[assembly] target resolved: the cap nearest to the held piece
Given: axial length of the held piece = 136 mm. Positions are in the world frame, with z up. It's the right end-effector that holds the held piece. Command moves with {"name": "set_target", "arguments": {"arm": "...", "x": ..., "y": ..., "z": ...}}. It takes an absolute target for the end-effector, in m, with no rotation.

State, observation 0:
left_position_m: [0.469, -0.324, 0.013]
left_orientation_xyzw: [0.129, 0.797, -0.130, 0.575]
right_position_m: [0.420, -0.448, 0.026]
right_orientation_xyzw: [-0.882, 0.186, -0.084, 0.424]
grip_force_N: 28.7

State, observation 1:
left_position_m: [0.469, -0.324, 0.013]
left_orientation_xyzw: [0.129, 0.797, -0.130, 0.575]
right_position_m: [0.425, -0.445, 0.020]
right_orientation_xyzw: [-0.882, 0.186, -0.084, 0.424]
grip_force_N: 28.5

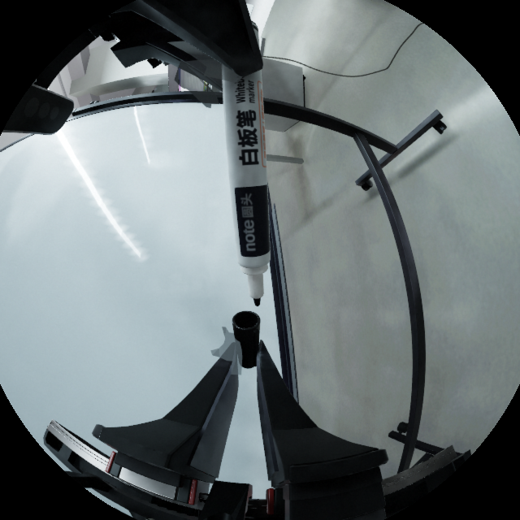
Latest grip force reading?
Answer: 28.5 N

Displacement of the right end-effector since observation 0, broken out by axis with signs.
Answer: [0.005, 0.003, -0.006]
